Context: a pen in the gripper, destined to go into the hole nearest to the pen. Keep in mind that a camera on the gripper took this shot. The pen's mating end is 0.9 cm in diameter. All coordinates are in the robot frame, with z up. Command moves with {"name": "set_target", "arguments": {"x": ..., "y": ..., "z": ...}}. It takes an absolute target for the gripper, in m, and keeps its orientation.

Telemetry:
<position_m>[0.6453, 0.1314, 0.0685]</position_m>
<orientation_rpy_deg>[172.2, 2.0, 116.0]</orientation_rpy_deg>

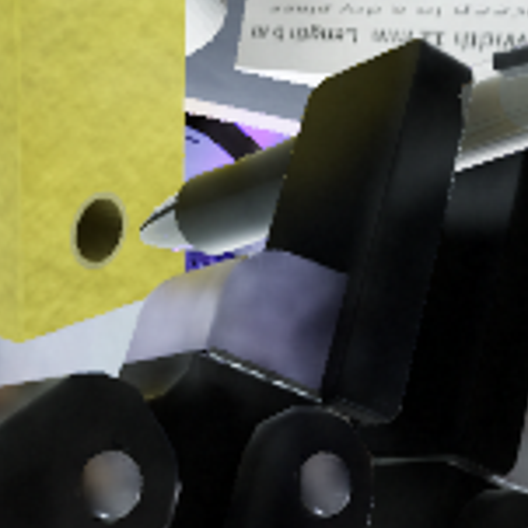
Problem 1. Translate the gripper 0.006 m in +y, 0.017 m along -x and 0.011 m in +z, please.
{"name": "set_target", "arguments": {"x": 0.6283, "y": 0.1374, "z": 0.0795}}
